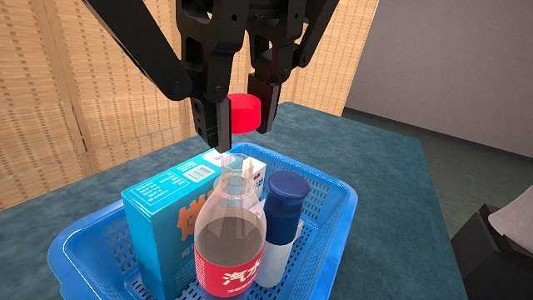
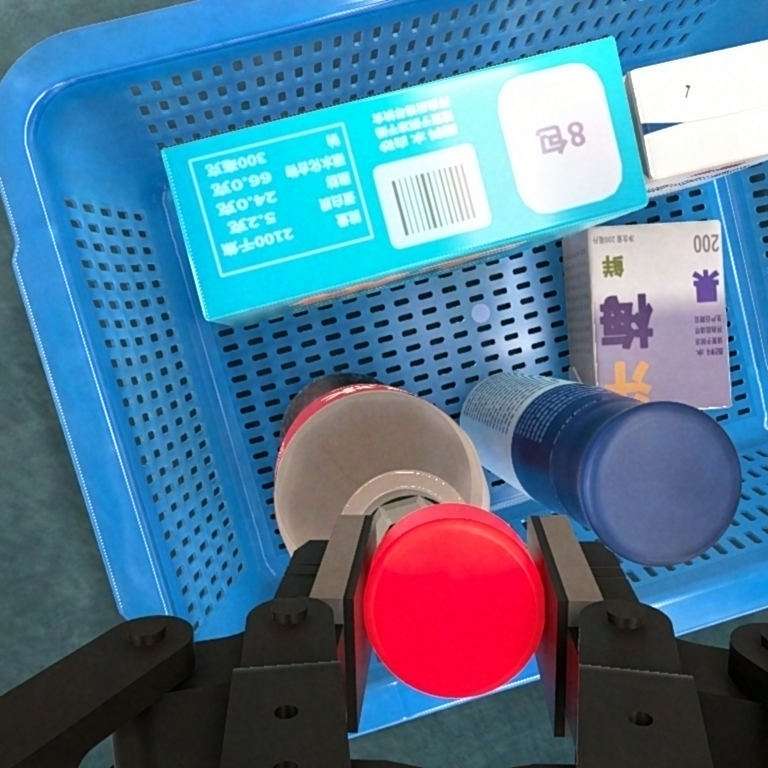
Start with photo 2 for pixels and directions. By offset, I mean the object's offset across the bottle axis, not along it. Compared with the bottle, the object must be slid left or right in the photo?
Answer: Left

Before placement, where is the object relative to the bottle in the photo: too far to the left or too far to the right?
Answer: It's too far to the right.

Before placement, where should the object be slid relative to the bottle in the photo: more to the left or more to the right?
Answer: It should be slid more to the left.

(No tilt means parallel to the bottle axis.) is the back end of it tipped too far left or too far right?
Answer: left

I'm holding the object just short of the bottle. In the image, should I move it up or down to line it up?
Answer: down
